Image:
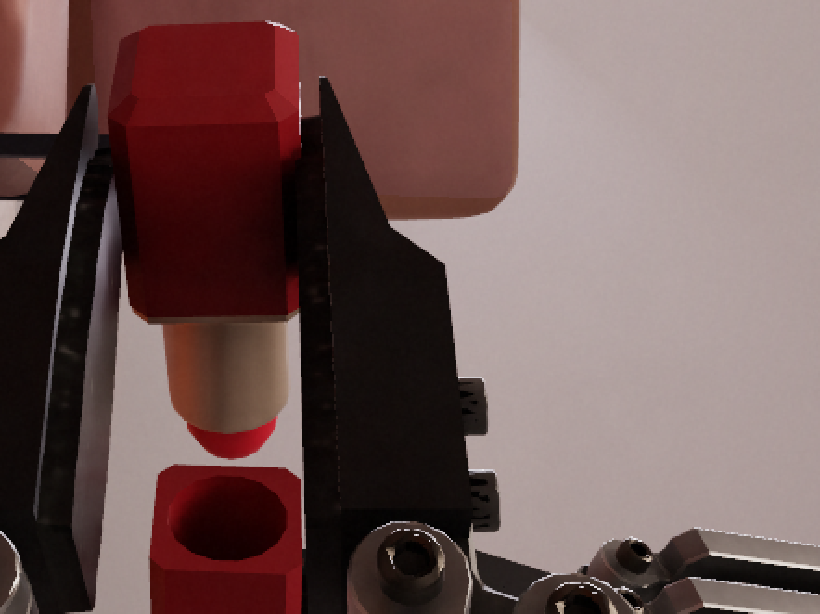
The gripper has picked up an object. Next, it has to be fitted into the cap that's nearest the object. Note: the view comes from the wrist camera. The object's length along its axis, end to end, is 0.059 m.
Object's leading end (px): (233, 442)
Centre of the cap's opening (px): (227, 516)
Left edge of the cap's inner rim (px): (166, 515)
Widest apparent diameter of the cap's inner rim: 120 px
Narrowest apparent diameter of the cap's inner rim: 85 px
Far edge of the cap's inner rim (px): (227, 475)
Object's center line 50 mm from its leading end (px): (209, 127)
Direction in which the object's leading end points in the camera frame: [0.08, 0.84, 0.53]
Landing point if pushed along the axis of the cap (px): (233, 539)
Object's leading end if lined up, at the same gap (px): (227, 420)
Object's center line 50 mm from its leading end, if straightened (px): (234, 107)
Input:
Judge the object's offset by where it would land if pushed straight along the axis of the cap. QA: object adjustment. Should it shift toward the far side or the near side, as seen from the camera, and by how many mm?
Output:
Far side, 4.4 mm
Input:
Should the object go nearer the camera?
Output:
No
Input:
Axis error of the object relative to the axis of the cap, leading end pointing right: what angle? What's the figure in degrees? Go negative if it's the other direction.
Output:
3
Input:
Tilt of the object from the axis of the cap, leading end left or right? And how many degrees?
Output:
Right, 3 degrees
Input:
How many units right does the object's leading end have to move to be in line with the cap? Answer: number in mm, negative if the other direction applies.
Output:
-0.8
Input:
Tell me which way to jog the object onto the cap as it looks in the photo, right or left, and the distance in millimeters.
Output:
Left, 0.8 millimeters
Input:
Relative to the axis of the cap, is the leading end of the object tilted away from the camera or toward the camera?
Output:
Away
